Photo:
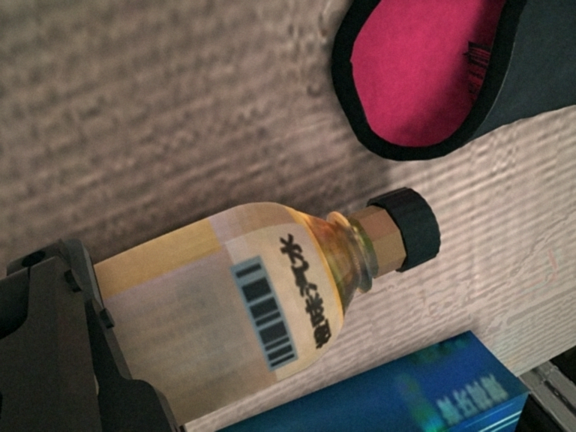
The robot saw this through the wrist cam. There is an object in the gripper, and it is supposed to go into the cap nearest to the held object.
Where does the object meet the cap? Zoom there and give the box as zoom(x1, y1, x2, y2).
zoom(140, 60, 460, 380)
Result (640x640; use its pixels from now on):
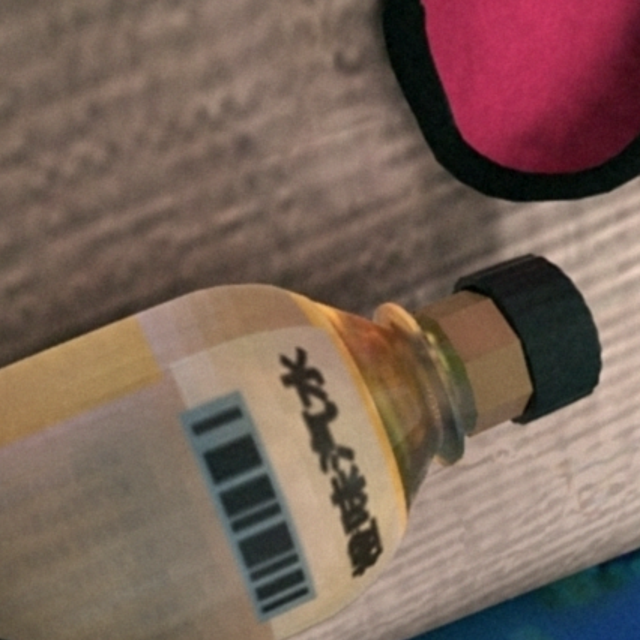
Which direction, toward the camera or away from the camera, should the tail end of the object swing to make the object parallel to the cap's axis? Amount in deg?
Away, 1.1 degrees
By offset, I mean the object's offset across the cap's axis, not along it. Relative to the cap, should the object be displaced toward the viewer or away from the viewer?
Away from the viewer
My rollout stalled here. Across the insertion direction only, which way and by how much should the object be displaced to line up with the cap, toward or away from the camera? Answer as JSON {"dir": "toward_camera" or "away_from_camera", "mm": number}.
{"dir": "away_from_camera", "mm": 2.4}
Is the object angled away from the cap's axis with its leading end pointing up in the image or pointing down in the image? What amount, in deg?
Up, 1.1 degrees
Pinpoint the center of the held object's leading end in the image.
(492,351)
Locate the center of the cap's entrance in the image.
(491,350)
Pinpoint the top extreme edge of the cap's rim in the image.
(463,286)
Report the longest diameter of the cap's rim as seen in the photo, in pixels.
141 px
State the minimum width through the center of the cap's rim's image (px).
53 px
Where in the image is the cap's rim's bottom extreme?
(519,415)
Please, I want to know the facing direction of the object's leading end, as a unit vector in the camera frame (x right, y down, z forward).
[0.91, -0.36, 0.21]
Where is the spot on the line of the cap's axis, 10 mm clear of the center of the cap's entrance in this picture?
(446,368)
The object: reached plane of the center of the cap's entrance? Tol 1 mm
Yes
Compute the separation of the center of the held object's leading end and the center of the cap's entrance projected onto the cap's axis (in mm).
0.8 mm
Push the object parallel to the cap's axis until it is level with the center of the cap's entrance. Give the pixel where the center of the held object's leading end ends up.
(496,350)
